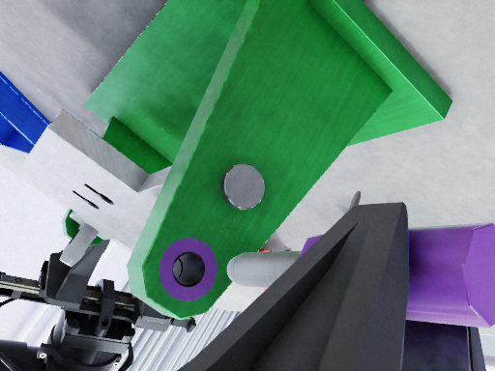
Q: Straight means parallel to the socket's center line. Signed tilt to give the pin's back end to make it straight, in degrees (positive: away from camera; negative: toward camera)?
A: -8.3°
